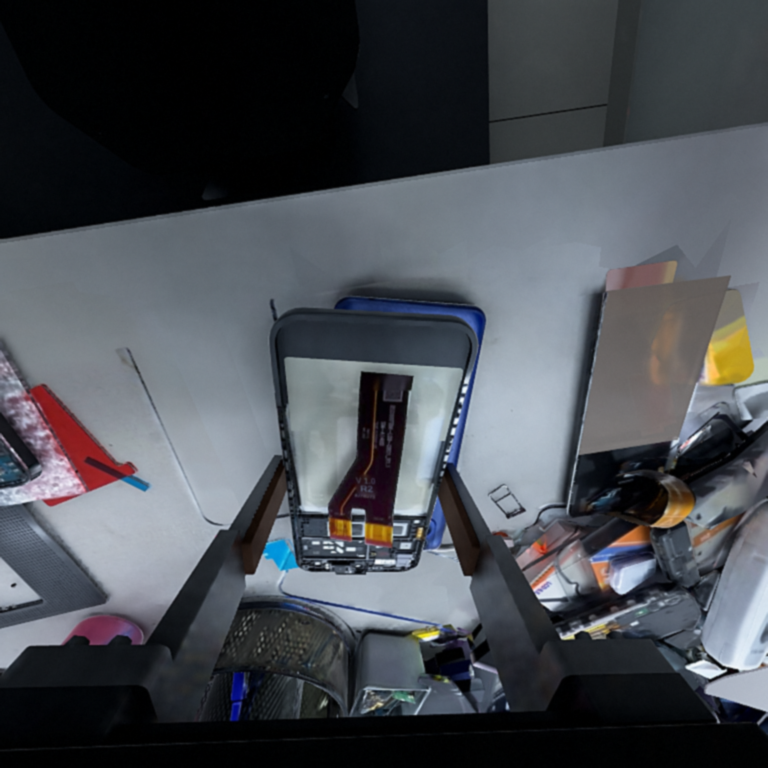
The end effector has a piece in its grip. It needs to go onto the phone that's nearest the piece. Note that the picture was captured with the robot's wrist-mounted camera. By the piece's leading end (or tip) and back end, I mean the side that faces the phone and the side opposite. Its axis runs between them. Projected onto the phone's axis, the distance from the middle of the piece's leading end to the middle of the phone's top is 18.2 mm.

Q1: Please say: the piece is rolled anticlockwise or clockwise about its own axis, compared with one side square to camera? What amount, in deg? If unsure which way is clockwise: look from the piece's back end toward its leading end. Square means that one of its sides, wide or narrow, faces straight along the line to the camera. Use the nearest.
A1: clockwise, 2°

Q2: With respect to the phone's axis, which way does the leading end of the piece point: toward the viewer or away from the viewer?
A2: toward

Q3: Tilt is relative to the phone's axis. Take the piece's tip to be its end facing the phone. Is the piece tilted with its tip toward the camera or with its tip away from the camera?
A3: It's tilted 9° with its tip toward the camera.

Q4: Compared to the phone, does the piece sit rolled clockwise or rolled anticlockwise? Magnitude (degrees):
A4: 0°

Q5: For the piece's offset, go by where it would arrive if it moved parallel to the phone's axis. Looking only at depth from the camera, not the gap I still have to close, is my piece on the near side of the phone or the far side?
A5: It's on the near side.

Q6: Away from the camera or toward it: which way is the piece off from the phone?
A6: toward

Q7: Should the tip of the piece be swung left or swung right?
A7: It should be swung left.

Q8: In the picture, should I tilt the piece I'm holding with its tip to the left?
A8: Yes

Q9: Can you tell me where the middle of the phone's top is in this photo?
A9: (398, 450)

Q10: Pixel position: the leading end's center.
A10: (364, 471)

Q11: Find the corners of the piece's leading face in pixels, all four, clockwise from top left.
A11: (269, 300), (480, 317), (415, 562), (298, 560)

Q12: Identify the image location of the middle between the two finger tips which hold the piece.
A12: (364, 473)

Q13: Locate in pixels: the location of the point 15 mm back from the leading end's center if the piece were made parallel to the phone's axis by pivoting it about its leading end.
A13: (365, 493)

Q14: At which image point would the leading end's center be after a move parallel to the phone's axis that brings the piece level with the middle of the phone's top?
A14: (363, 450)
